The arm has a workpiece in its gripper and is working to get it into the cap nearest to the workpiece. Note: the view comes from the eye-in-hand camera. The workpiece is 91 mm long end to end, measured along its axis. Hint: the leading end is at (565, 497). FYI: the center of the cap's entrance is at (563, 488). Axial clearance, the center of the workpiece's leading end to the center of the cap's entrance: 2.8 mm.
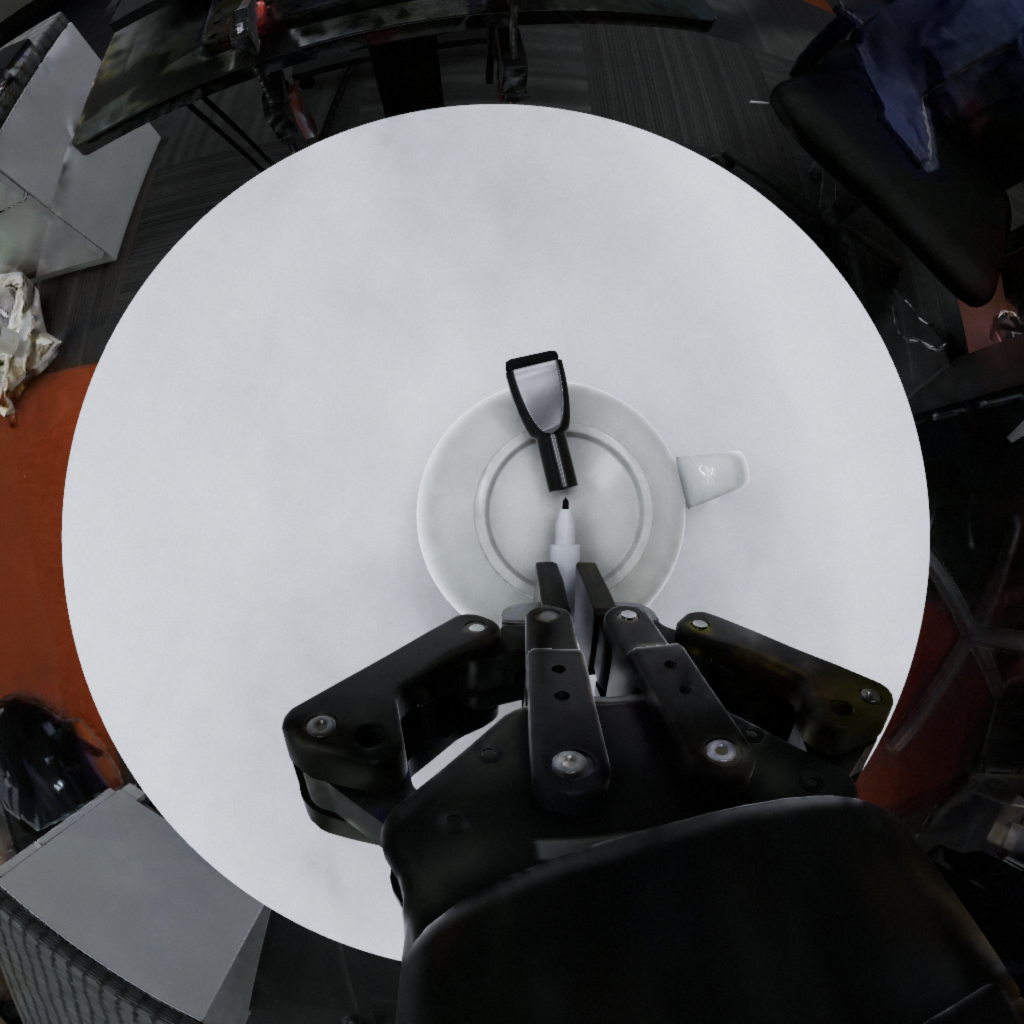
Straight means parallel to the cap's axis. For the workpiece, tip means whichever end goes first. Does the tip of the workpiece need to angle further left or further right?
Further left
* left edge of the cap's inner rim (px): (552, 491)
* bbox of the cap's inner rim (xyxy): [552, 486, 574, 491]
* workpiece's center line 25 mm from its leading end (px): (564, 571)
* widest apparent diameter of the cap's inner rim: 22 px
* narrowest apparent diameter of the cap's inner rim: 1 px
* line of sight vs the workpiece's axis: 89°
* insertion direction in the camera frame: [-0.23, -0.97, 0.01]
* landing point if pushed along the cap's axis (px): (563, 488)
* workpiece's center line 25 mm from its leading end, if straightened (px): (582, 569)
